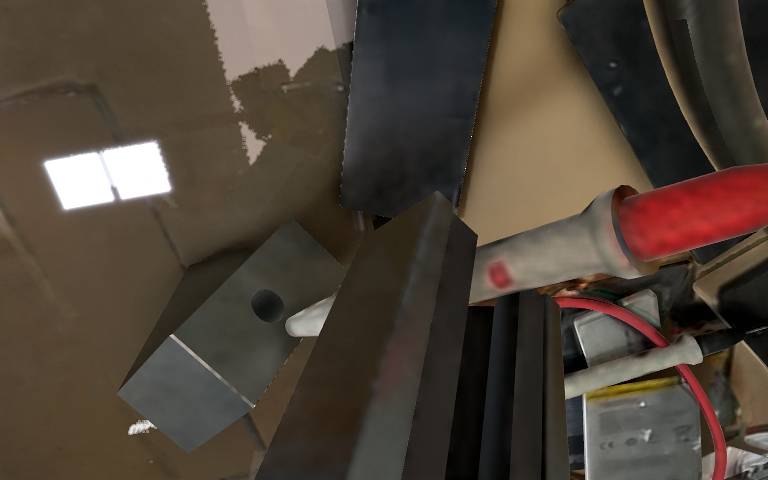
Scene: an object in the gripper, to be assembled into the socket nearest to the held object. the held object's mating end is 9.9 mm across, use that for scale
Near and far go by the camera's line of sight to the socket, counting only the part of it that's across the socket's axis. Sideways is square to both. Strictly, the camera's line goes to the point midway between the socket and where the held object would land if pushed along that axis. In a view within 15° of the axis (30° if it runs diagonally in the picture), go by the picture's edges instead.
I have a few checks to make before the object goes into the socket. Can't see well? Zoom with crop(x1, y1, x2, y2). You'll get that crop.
crop(200, 250, 350, 400)
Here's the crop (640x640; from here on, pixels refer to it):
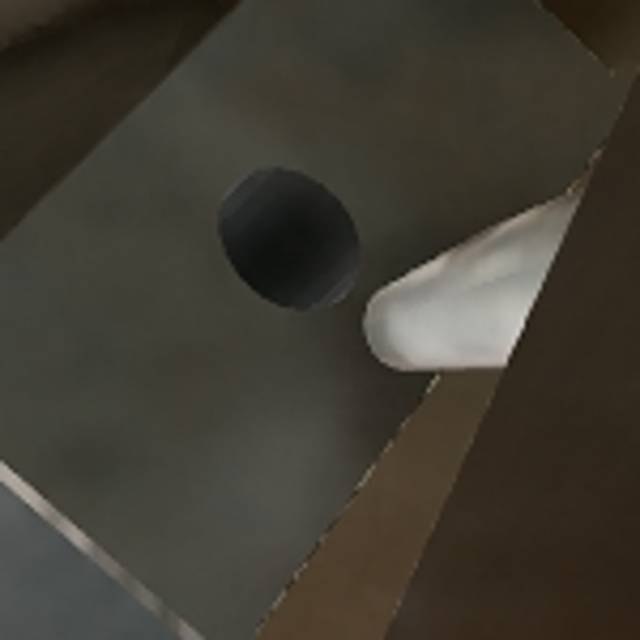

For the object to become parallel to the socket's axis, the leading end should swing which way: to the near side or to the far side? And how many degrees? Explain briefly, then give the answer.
Leading end at (403, 326)
10 mm back along its center line: (476, 305)
If it were straight, that would be at (480, 263)
The difference has a component of 26.2 px to the near side
At about 11.35 px/mm, that's 26.2 / 11.35 = 2.3 mm
Its back end leans asin(2.3 / 10) = 13° that way, so its leading end points to the far side
=> Near side, 13°

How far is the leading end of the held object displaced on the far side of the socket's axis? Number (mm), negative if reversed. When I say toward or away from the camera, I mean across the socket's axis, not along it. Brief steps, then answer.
Leading end at (403, 326), socket at (291, 238)
Gap along the axis ≈ 2.2 mm
Pushed straight in, it lands at (386, 339)
Its miss has a component of 5.4 px to the far side
Scale that way ≈ 11.33 px/mm
Offset = 5.4 / 11.33 = 0.5 mm
=> 0.5

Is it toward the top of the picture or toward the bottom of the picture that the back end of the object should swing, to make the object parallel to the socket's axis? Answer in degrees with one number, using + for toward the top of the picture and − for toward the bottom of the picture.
11
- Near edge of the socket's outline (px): (240, 278)
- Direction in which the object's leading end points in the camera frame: [-0.61, 0.26, 0.75]
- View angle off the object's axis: 29°
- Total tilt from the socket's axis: 17°
